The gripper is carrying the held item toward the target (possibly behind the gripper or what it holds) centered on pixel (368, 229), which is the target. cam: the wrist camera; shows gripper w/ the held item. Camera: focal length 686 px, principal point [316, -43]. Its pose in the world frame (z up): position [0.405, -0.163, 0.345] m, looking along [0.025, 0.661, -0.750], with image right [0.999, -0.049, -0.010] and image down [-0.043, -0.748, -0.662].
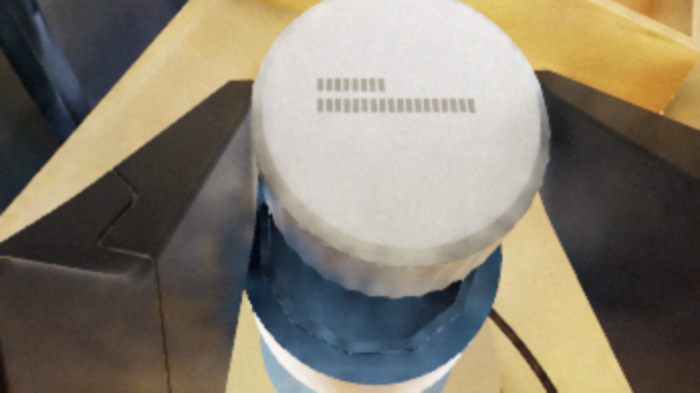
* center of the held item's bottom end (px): [386, 161]
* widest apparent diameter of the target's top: 229 px
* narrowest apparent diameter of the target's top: 217 px
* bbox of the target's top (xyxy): [259, 129, 479, 353]
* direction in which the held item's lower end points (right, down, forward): [0.00, 0.60, 0.80]
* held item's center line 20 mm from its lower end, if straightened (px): [396, 98]
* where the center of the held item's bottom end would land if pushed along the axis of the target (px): [384, 173]

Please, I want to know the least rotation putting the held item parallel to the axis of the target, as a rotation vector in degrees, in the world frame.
[-5, 0, 0]

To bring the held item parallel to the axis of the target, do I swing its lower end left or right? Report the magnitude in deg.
right, 2 degrees

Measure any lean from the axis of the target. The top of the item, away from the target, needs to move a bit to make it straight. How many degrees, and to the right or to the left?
2° to the left

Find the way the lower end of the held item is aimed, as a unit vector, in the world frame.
[-0.01, 0.08, -1.00]

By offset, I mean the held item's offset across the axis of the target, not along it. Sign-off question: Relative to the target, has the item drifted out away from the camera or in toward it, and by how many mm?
Out away from the camera, 9.8 mm

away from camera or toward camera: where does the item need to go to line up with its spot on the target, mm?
toward camera, 9.8 mm

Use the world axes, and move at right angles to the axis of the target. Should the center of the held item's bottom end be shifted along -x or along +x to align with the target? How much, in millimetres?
-x, 3.6 mm

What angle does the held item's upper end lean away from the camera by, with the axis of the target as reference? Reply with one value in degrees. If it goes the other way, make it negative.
-5

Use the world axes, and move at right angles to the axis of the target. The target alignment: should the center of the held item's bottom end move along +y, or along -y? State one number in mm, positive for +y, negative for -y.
-9.1
